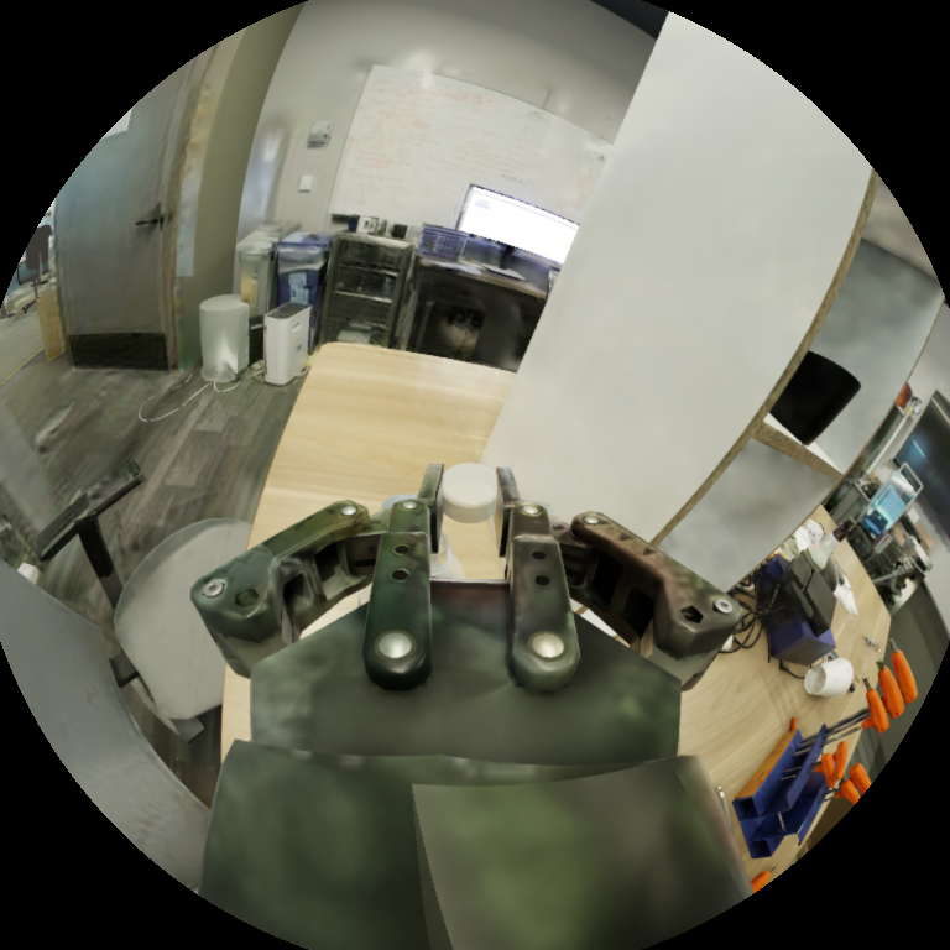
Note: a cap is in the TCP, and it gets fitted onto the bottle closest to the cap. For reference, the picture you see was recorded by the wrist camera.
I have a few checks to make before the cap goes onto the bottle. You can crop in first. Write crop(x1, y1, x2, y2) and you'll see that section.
crop(350, 460, 500, 610)
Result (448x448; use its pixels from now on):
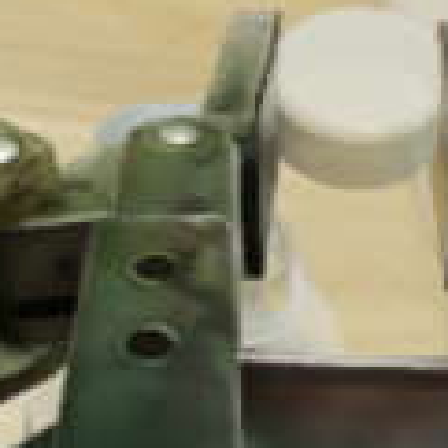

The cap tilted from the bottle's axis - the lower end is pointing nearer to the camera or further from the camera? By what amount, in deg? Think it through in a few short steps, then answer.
If it were straight, the cap would be seen about 47° from end-on
It's seen about 41° from end-on
Its rear end leans 47 - 41 = 6° nearer to the camera, so its lower end points further from the camera
Answer: 6 degrees further

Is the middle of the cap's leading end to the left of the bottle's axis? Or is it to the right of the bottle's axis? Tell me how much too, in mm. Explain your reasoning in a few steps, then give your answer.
Lower end at (356, 120), bottle at (240, 235)
Gap along the axis ≈ 35.6 mm
Pushed straight on, it lands at (294, 261)
Its miss has a component of 59.9 px to the right
Scale that way ≈ 5.96 px/mm
Offset = 59.9 / 5.96 = 10.1 mm
Answer: 10.1 mm right
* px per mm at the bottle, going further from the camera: 4.6
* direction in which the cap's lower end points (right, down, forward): [-0.05, 0.71, 0.70]
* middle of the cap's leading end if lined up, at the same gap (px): (293, 90)
